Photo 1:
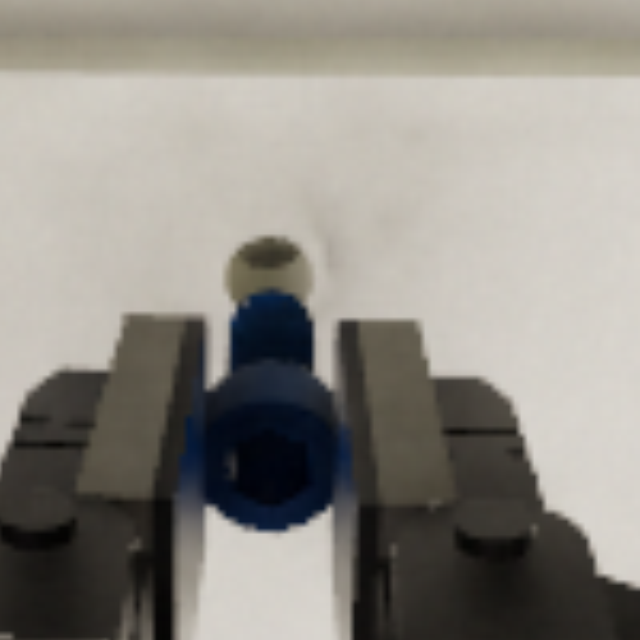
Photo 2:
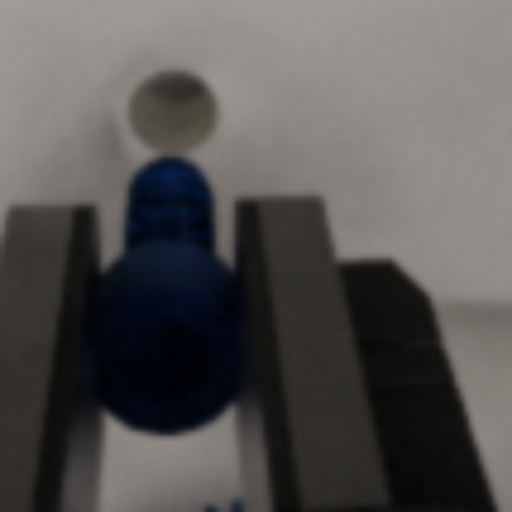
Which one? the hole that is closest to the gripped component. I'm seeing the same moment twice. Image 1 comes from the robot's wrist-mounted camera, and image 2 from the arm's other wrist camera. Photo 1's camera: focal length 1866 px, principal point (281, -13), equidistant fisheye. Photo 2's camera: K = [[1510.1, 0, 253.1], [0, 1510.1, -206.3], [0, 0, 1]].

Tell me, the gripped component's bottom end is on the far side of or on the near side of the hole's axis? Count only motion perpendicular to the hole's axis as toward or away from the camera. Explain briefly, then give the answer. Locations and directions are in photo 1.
Photo 1: leading end at (271, 326), hole at (269, 278)
Photo 2: leading end at (170, 196), hole at (173, 113)
Let g be the gap along the axis, d the offset away from photo 1's camera, and s the offset to the right in photo 1
s ≈ 0.0 mm
In photo 1 it looks 4.5 mm out along the axis: 0.39 g + 0.92 d = 4.5
In photo 2 it looks 7.5 mm out along the axis: 0.39 g - 0.91 d + 0.11 s = 7.5
Solving: g = 15.4 mm, d = -1.6 mm
Answer: near side
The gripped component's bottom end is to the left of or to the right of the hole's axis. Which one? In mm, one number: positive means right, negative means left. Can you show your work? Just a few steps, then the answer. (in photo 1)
Leading end at (271, 326), hole at (269, 278)
Gap along the axis ≈ 15.3 mm
Pushed straight in, it lands at (268, 264)
Its miss has a component of 0.4 px left
Scale that way ≈ 9.78 px/mm
Offset = 0.4 / 9.78 = 0.0 mm
Answer: 0.0
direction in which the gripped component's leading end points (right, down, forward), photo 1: [0.00, -0.25, 0.97]
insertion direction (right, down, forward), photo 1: [-0.02, -0.24, 0.97]
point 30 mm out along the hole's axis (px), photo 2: (163, 258)
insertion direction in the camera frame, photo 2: [-0.03, -0.20, 0.98]
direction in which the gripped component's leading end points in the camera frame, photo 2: [-0.05, -0.19, 0.98]
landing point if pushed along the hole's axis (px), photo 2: (174, 128)
